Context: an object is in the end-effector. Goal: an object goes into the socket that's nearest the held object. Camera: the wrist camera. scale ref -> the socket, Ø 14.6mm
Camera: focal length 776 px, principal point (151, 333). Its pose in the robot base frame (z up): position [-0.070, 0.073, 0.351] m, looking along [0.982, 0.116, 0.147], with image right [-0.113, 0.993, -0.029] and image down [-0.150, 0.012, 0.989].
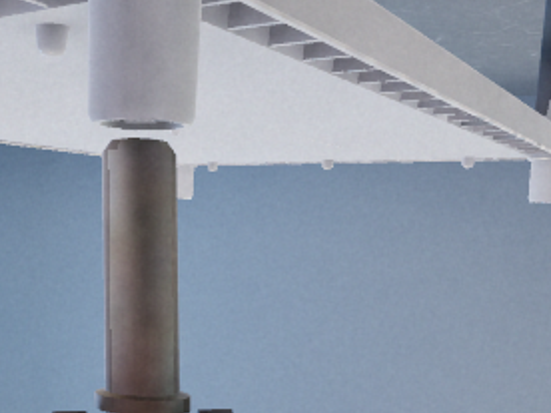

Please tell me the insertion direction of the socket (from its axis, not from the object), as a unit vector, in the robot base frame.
[0.00, 0.00, -1.00]

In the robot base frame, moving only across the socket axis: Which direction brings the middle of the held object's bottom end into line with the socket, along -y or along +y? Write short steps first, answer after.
Move right ≈ 0.4 mm, along [-0.10, 1.00, 0.00]
Move farther from the camera ≈ 3.2 mm, along [1.00, 0.10, 0.00]
y: 0.4 × 1.0 + 3.2 × 0.1 = 0.7 mm
Answer: +y

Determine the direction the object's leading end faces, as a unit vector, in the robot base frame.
[-0.01, -0.01, -1.00]

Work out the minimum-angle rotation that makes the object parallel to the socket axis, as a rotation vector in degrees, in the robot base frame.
[0, 0, 0]

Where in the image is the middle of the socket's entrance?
(141, 125)

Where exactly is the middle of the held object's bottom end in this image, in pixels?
(139, 140)

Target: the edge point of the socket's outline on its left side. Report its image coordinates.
(100, 123)

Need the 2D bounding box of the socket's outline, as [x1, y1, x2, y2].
[101, 120, 181, 129]

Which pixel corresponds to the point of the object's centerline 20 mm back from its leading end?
(137, 249)

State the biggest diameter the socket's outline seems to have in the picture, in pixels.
80

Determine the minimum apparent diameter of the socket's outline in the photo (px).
10

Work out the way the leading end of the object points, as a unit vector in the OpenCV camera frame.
[0.02, -0.99, -0.15]

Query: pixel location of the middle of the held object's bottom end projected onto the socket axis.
(141, 142)

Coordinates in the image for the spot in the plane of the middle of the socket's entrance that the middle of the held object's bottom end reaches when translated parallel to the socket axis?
(139, 123)
